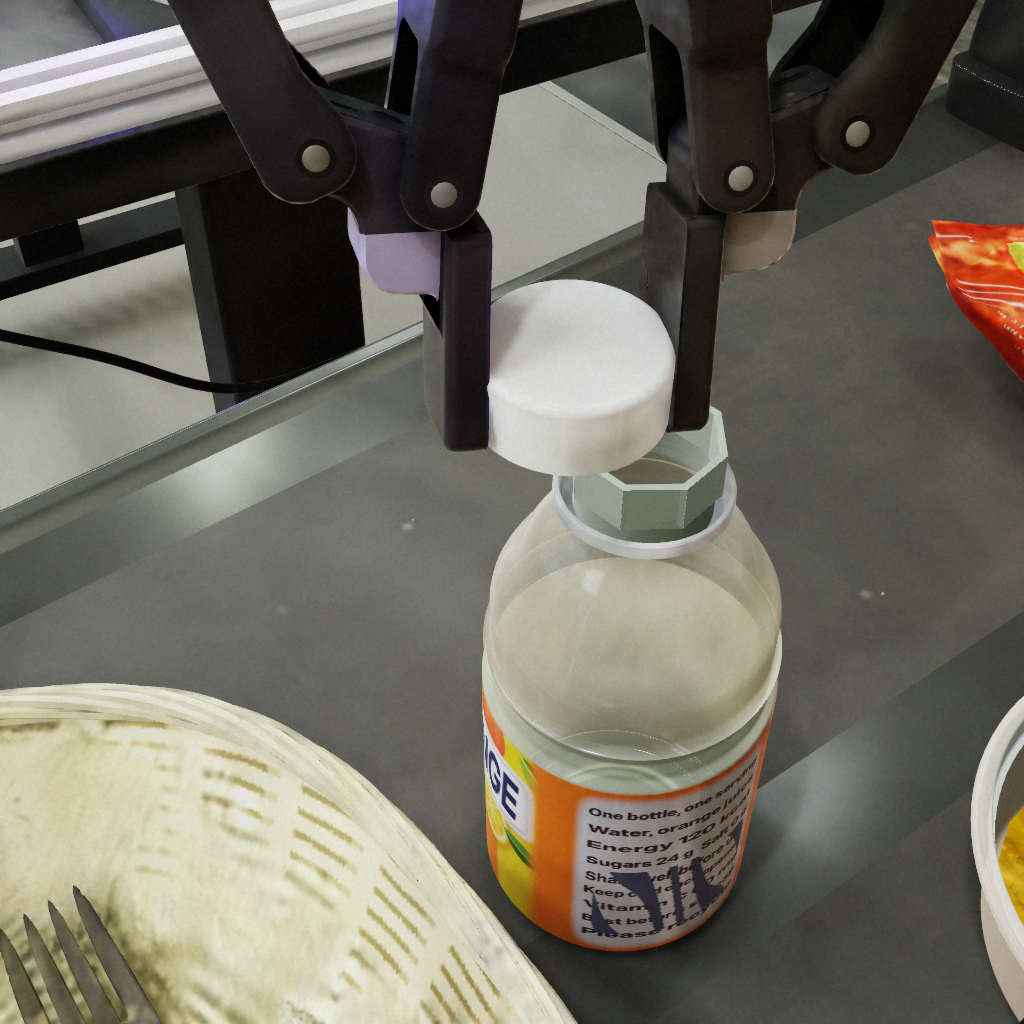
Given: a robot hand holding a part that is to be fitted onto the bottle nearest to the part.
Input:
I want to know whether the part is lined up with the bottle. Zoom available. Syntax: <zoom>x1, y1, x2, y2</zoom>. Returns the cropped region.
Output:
<zoom>240, 160, 830, 750</zoom>
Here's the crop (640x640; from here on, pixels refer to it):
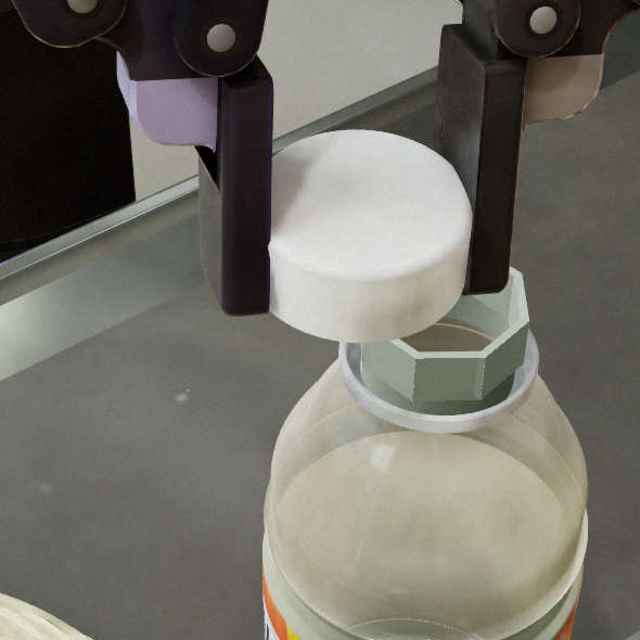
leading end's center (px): [356, 265]
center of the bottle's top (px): [444, 297]
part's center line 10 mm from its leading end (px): [359, 217]
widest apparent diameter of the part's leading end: 219 px
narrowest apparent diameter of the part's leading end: 151 px
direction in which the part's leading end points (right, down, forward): [-0.02, 0.68, 0.74]
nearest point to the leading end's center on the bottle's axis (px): [450, 241]
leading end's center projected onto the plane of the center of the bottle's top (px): [353, 321]
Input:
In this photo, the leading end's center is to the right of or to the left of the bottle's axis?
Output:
left
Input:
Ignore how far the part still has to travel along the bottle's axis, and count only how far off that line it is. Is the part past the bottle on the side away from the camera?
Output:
No
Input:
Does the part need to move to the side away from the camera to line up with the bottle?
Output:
Yes
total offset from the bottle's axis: 16.1 mm
